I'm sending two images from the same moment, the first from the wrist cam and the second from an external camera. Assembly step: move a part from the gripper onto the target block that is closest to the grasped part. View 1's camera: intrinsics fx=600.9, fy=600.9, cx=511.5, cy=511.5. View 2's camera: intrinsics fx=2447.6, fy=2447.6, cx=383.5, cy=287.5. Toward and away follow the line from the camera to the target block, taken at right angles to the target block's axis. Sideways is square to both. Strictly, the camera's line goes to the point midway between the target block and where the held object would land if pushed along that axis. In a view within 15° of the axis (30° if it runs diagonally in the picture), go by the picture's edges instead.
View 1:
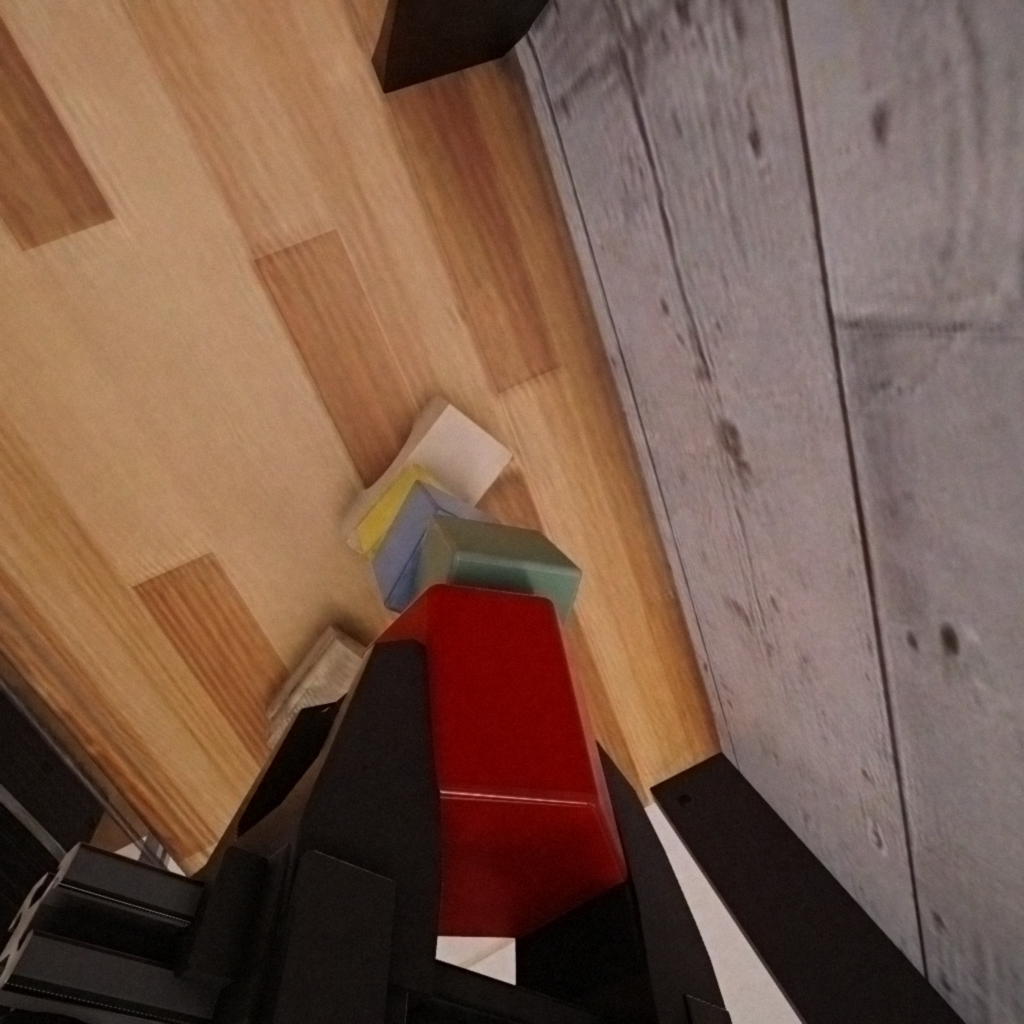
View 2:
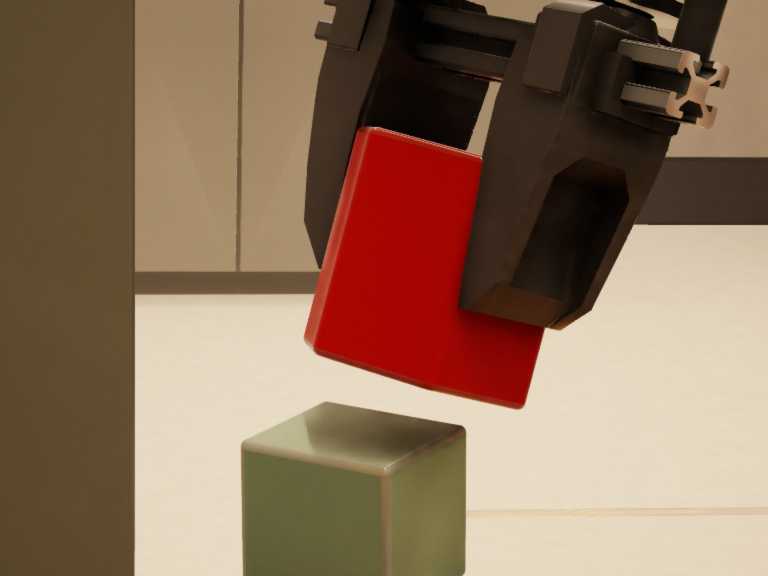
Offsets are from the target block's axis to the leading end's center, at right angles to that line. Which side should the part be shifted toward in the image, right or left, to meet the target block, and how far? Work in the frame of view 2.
Left, 9.1 mm
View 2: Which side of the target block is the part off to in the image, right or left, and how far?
Right, 9.1 mm
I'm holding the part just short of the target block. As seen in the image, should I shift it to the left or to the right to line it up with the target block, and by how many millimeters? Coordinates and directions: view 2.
To the left, 9.1 mm
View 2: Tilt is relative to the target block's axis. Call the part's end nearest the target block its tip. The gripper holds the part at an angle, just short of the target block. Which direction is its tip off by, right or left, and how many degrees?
Left, 14 degrees
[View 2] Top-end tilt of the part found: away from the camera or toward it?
The top end is tilted 12° away from the camera.
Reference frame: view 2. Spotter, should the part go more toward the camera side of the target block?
No
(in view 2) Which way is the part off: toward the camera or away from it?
Toward the camera, 0.8 mm.
